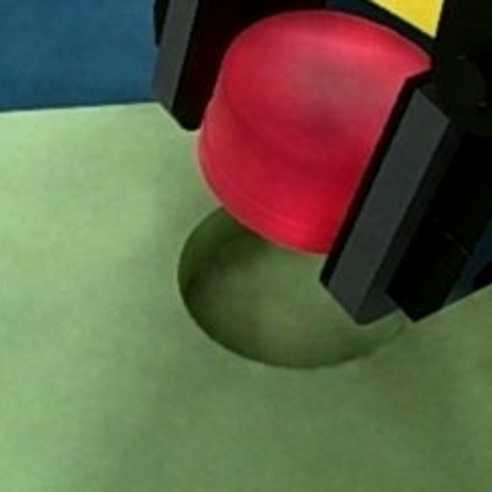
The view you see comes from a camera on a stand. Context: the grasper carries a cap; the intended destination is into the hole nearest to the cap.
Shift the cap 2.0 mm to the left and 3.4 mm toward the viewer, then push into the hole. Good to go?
Not yet. Tilt the cap's back end 14° to the left, pivoting on its leading end. Then make that move, and slide it straight in.
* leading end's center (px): [311, 166]
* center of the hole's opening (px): [294, 272]
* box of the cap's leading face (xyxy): [197, 85, 427, 257]
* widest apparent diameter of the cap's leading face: 238 px
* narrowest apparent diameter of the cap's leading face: 160 px
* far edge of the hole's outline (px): [296, 187]
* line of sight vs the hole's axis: 40°
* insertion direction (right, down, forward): [0.13, 0.74, 0.67]
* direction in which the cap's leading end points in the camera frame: [-0.11, 0.72, 0.69]
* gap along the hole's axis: 17.6 mm
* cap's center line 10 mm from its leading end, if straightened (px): [312, 110]
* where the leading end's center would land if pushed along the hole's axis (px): [309, 254]
